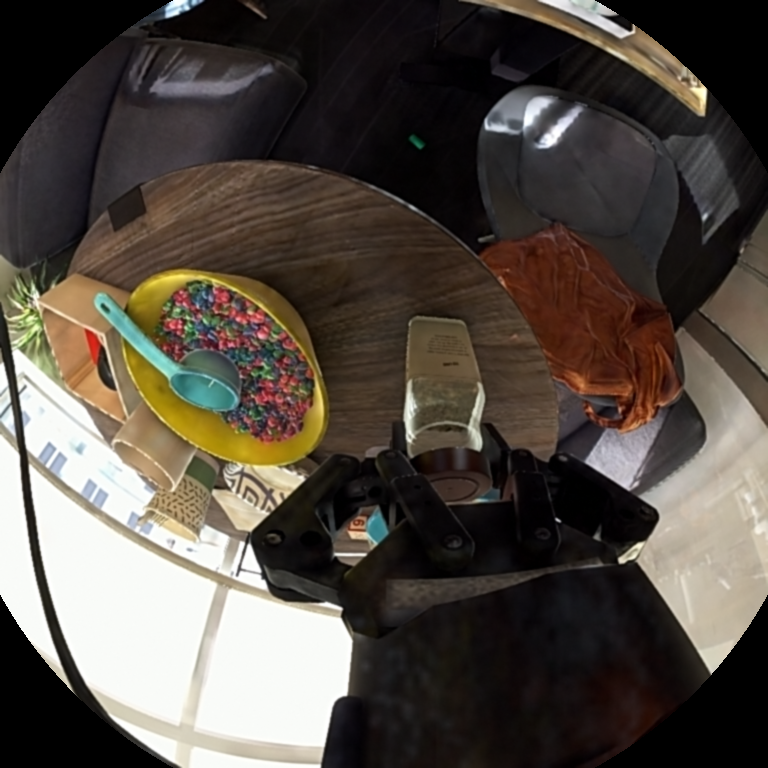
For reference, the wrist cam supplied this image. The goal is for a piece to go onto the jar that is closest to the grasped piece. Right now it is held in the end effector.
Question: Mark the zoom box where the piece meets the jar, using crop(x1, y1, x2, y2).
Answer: crop(380, 380, 530, 530)
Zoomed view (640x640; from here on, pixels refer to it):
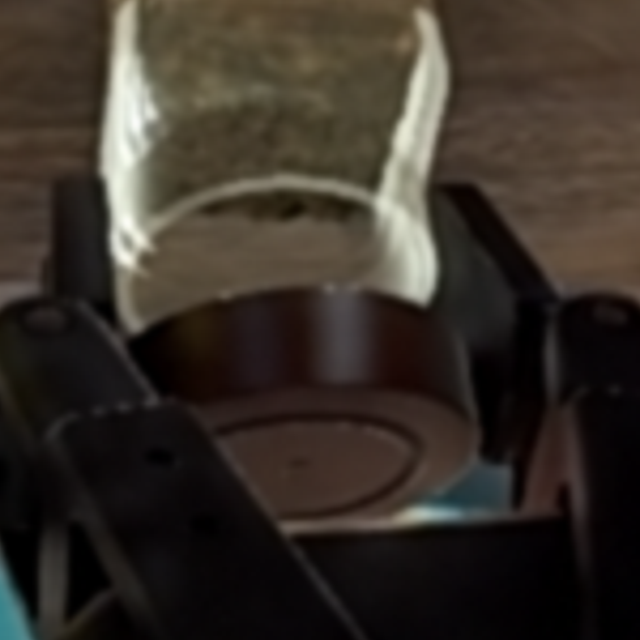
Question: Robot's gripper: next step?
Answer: Tilt the piece's rear end 6° towards the camera, pivoting on its leading end. Move the piece 1.0 cm towards the camera. Then push it straight on.
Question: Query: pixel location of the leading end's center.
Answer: (283, 381)
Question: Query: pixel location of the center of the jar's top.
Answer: (275, 288)
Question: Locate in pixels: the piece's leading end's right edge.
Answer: (463, 361)
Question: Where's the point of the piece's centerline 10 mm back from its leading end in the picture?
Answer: (289, 455)
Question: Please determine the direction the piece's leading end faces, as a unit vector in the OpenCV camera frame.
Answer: [0.04, -0.71, 0.70]
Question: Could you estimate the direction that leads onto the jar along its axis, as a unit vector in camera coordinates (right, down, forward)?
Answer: [0.08, -0.63, 0.77]
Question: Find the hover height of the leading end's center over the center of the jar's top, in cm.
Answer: 0.7
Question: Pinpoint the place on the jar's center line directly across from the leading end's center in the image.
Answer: (278, 332)
